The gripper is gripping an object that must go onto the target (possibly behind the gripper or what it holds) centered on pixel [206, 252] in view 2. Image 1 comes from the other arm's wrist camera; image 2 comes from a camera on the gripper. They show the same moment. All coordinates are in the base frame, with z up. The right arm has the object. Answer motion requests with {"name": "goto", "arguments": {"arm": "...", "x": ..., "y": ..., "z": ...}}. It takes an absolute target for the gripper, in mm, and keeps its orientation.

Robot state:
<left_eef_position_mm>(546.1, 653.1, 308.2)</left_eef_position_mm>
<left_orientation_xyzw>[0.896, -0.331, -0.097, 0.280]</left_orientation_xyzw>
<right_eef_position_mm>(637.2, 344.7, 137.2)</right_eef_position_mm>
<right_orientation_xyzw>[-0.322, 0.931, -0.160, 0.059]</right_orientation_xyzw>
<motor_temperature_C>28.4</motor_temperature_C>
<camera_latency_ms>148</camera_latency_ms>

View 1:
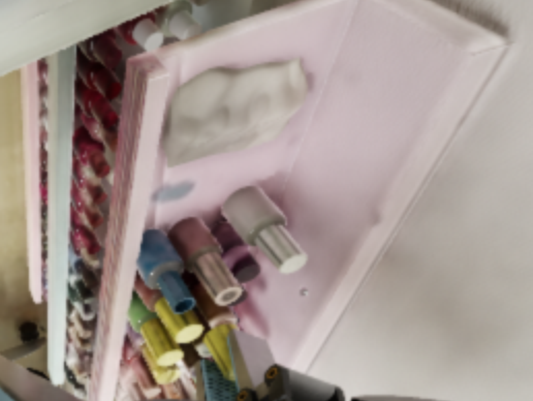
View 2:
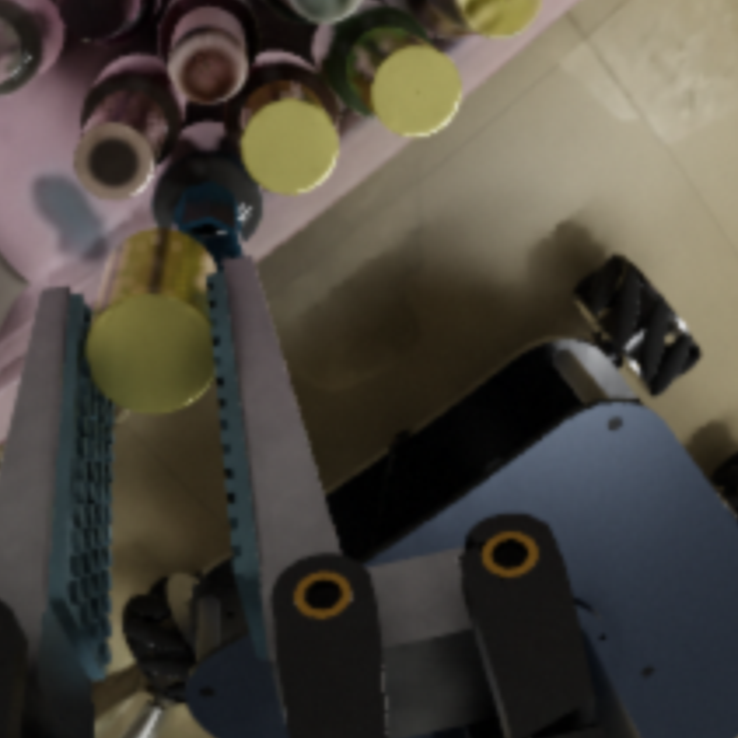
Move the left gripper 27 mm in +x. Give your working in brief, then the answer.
Now at (546.1, 653.1, 308.2)
Move by (27.0, 0.0, 0.0)
x: 546.1 + 27.0 = 573.1
y: 653.1 + 0.0 = 653.1
z: 308.2 + 0.0 = 308.2
=> {"name": "goto", "arguments": {"arm": "left", "x": 573.1, "y": 653.1, "z": 308.2}}
